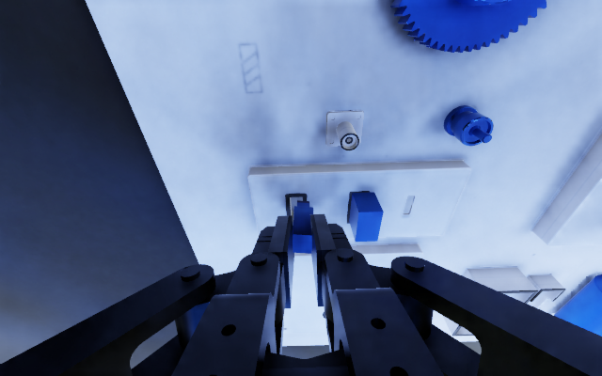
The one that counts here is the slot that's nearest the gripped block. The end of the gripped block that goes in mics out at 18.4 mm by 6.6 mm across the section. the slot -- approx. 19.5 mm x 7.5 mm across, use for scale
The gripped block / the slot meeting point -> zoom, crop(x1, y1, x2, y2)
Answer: crop(230, 170, 340, 280)
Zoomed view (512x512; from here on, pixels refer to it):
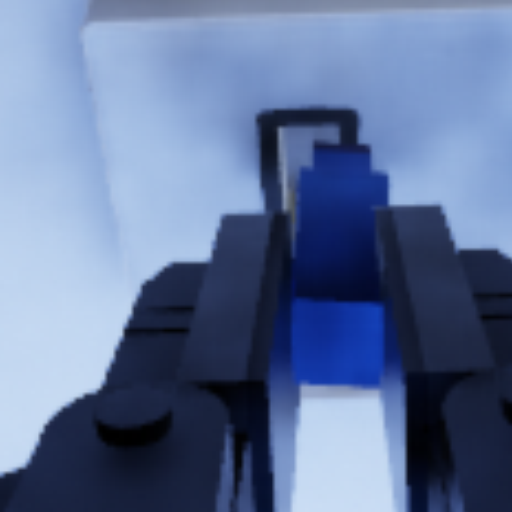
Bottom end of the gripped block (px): (336, 213)
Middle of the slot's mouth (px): (311, 187)
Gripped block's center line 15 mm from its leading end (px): (336, 282)
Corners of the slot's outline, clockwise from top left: (276, 126), (339, 124), (344, 244), (285, 245)
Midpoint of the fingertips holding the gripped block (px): (336, 326)
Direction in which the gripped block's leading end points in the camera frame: [0.00, -0.38, 0.93]
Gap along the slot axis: 7.1 mm
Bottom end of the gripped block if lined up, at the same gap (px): (311, 226)
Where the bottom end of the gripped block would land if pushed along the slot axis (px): (335, 175)
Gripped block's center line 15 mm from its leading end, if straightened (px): (338, 307)
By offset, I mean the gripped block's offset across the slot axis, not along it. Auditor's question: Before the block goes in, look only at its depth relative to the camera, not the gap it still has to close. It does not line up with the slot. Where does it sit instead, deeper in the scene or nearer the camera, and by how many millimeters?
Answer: Nearer the camera, 2.0 mm
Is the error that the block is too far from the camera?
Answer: No
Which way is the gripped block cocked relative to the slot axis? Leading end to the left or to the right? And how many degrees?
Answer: 0 deg
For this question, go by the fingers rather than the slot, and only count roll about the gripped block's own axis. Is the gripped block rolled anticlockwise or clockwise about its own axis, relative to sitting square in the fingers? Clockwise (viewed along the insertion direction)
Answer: Clockwise
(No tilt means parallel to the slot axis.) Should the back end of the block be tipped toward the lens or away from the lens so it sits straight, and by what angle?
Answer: Away from the lens, 13°
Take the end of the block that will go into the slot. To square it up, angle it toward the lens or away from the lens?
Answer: Toward the lens
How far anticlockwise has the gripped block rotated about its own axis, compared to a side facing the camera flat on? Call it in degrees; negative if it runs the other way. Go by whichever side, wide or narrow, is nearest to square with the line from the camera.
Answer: -5
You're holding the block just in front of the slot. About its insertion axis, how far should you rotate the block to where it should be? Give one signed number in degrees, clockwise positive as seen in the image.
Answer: -6°
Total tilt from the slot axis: 13 deg
